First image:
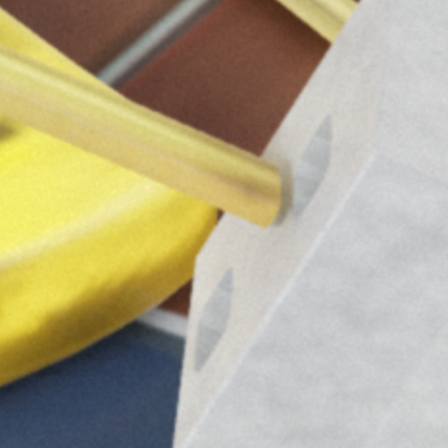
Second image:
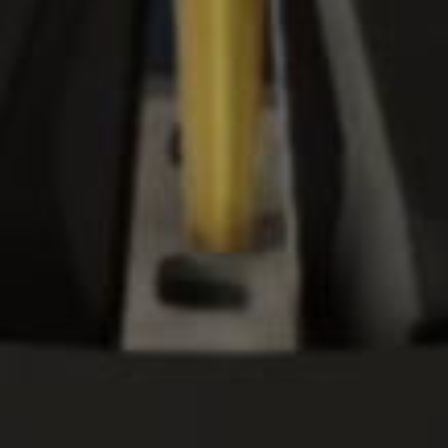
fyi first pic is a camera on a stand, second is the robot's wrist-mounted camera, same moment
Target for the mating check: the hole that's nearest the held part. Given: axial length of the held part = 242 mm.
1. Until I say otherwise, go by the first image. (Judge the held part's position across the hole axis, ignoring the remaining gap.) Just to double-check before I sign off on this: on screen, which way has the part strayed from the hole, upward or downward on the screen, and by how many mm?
Downward, 5 mm
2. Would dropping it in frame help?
No
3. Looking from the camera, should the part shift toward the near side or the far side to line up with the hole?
Near side
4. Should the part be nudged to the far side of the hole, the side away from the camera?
No
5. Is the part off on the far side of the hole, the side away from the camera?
Yes
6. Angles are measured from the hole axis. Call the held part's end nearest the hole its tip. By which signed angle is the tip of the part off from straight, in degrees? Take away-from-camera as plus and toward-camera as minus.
+6°
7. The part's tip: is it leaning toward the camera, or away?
away
